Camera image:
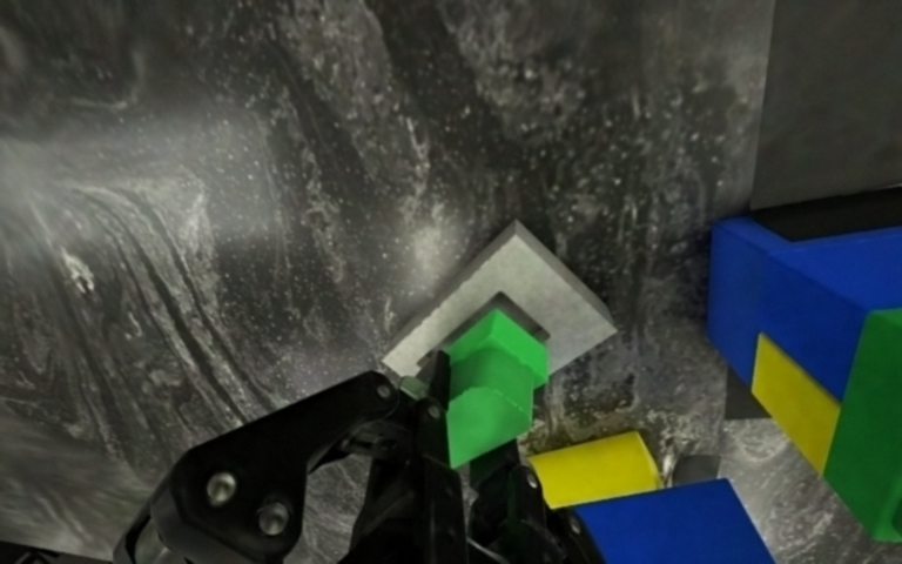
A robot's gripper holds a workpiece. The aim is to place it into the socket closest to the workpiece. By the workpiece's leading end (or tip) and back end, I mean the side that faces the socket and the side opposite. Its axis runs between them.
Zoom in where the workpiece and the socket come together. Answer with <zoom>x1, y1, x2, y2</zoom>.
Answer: <zoom>340, 210, 630, 500</zoom>
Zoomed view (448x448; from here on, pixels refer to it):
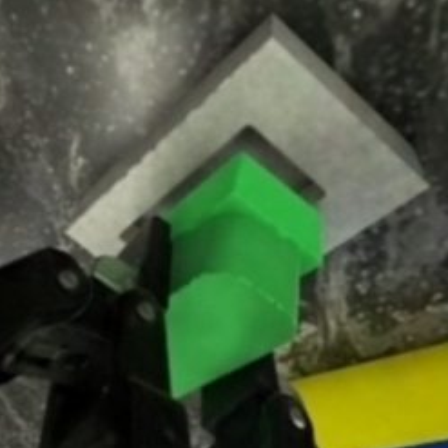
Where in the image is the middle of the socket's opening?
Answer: (215, 216)
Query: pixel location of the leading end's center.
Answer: (211, 235)
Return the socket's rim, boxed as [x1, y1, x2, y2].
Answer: [116, 122, 328, 293]
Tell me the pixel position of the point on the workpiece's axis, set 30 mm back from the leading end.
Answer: (192, 316)
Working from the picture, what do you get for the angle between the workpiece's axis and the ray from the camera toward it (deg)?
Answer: 46°
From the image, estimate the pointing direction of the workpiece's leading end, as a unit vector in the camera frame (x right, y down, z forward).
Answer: [0.24, -0.51, 0.83]
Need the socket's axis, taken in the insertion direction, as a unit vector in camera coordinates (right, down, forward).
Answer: [0.18, -0.44, 0.88]
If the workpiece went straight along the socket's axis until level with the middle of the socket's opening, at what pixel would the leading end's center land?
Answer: (216, 211)
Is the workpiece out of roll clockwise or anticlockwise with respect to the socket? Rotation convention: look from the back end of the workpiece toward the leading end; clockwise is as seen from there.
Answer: anticlockwise
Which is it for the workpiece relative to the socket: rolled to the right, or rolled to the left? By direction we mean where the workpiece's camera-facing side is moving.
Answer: left
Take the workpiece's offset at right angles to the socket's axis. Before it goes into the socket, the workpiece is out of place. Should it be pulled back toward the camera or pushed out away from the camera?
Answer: Pushed out
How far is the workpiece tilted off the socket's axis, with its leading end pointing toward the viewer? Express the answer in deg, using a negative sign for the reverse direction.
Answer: 5
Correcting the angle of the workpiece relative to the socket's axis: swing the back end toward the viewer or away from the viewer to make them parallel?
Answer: toward
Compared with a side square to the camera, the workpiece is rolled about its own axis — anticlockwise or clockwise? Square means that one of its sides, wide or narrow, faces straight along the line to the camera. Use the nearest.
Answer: clockwise
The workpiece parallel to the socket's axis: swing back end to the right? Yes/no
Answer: yes
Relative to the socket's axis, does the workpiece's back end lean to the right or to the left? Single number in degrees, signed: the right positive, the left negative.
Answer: -3
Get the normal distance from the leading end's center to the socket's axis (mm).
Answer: 2.2 mm
